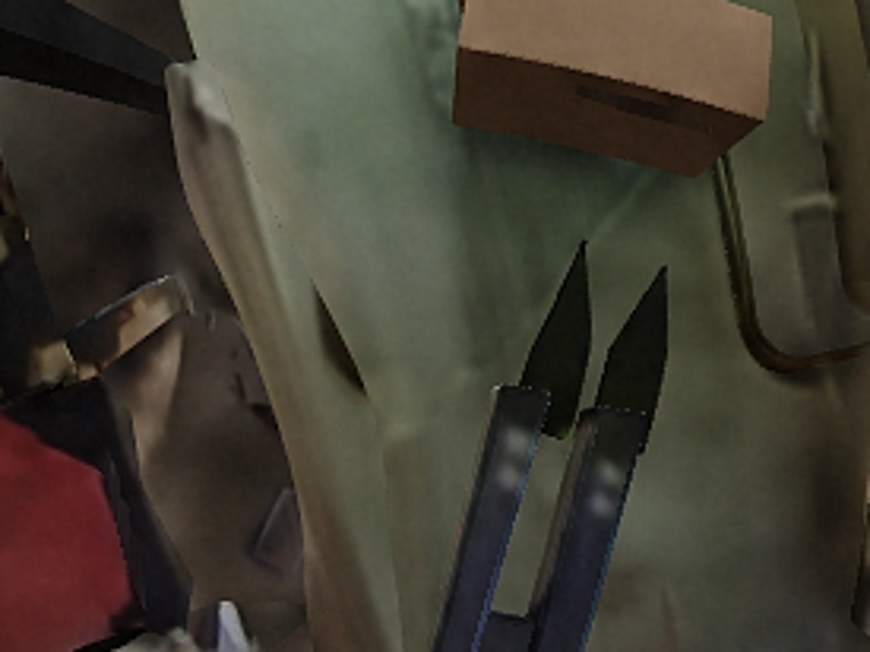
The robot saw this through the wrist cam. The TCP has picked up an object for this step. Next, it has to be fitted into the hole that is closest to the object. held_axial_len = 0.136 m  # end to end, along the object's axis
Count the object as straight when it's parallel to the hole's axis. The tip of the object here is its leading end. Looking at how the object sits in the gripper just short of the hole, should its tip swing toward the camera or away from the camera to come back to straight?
Its tip should swing 6° toward the camera.

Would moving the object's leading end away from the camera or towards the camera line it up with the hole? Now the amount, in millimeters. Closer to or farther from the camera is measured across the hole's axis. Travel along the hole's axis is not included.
Away, 7 mm

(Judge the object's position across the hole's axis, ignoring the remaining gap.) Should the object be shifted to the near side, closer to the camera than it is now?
No

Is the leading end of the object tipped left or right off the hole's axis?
Right

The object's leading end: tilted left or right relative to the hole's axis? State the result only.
Right
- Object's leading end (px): (625, 252)
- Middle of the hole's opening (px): (647, 109)
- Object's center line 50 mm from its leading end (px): (553, 541)
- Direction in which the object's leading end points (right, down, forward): [0.26, -0.97, -0.05]
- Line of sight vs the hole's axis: 65 degrees
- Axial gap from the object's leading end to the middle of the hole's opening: 30 mm
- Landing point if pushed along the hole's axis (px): (646, 92)
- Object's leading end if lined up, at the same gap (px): (625, 262)
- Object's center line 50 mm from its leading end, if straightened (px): (571, 543)
